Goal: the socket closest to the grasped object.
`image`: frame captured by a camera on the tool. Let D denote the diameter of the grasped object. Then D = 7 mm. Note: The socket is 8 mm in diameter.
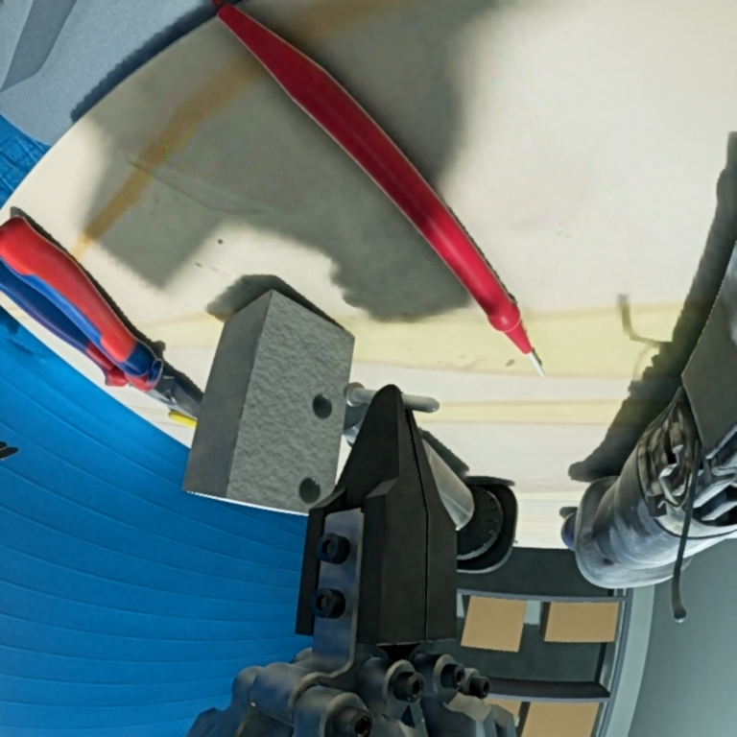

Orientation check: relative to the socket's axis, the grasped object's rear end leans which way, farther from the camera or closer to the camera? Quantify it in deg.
Closer, 9°
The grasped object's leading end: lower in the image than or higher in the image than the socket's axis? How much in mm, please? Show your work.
Leading end at x=350, y=393, socket at x=322, y=406
Gap along the axis ≈ 15.3 mm
Pushed straight in, it lands at x=317, y=401
Its miss has a component of 6.4 px up in the image
Scale that way ≈ 3.14 px/mm
Offset = 6.4 / 3.14 = 2.0 mm
=> Higher, 2.0 mm
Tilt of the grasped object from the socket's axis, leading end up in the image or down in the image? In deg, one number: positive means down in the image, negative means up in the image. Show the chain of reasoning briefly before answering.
Leading end at x=350, y=393
30 mm back along its center line: x=430, y=405
If it were straight, that would be at x=438, y=372
The difference has a component of 30.1 px down in the image
At about 4.29 px/mm, that's 30.1 / 4.29 = 7.0 mm
Its rear end leans asin(7.0 / 30) = 13° that way, so its leading end points up in the image
=> -13
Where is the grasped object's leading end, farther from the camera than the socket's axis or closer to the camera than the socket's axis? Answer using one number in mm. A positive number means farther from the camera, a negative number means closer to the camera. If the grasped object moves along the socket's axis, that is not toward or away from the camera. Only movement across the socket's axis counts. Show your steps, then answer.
Leading end at x=350, y=393, socket at x=322, y=406
Gap along the axis ≈ 15.3 mm
Pushed straight in, it lands at x=317, y=401
Its miss has a component of 4.0 px closer to the camera
Scale that way ≈ 2.4 px/mm
Offset = 4.0 / 2.4 = 1.7 mm
=> -1.7
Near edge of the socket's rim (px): x=312, y=408
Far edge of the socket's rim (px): x=331, y=404
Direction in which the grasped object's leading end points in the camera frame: [-0.65, -0.04, 0.76]
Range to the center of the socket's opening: 12.0 cm
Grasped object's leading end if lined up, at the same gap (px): x=355, y=399
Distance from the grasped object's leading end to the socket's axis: 2.6 mm
